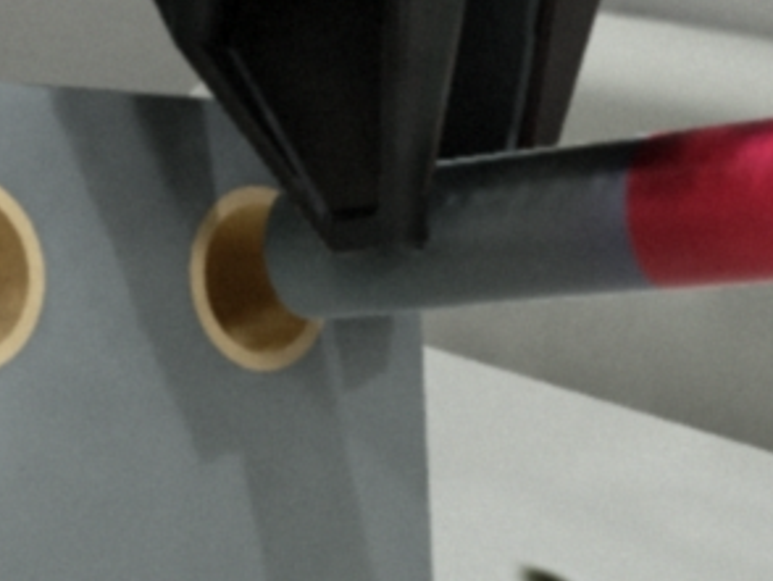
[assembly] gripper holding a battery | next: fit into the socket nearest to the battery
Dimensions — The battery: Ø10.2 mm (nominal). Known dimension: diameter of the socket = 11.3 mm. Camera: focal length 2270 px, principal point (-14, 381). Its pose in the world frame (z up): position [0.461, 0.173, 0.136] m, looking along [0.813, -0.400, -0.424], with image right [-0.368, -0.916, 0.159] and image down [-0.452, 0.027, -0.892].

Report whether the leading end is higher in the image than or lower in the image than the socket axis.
higher
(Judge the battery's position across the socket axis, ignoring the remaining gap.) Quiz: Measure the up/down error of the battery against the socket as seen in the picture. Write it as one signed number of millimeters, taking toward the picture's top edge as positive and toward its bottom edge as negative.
+1.6 mm
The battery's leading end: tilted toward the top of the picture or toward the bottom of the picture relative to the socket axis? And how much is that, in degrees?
1 deg up
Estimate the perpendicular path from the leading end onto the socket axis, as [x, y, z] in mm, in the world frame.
[-0.8, -0.1, -1.4]
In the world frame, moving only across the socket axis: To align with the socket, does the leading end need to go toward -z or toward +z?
-z
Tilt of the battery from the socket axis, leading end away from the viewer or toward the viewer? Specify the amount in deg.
12 deg toward
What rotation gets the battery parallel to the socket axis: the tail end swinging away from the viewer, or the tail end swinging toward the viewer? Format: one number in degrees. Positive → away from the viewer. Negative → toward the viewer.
-12
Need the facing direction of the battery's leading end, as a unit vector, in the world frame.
[0.80, 0.39, -0.45]
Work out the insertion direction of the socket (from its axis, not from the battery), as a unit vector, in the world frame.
[0.85, 0.20, -0.48]
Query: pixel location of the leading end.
(298, 251)
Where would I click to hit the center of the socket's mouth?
(261, 278)
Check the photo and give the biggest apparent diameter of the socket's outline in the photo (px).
151
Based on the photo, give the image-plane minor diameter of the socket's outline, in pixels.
112
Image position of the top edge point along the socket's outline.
(252, 203)
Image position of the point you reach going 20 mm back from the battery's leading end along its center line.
(540, 225)
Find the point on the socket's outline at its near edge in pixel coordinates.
(204, 286)
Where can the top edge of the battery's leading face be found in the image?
(290, 181)
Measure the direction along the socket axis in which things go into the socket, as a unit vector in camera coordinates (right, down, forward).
[-0.57, 0.05, 0.82]
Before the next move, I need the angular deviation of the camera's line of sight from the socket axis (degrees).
42
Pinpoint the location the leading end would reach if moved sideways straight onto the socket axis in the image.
(300, 273)
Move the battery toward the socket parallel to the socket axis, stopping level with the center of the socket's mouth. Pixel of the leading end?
(259, 256)
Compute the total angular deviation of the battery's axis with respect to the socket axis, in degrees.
12
